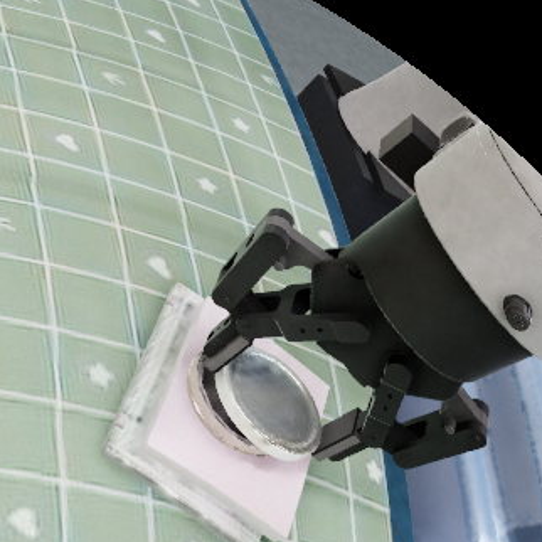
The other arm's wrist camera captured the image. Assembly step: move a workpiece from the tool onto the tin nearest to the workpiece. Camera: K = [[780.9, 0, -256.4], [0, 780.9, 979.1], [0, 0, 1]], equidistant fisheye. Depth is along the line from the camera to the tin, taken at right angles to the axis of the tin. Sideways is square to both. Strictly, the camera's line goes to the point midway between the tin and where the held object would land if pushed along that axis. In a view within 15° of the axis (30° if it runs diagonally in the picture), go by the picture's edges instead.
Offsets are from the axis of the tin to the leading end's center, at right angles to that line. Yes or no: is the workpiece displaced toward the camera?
No

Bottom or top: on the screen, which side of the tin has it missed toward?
bottom

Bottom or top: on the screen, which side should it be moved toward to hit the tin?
top

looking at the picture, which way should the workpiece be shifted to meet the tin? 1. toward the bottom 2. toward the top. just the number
2

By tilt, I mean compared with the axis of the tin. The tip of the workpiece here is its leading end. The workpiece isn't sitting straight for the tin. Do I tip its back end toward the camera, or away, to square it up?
Toward

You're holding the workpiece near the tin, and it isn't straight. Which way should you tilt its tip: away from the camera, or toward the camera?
away

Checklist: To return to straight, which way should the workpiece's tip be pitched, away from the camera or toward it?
The tip should be pitched 6° away from the camera.
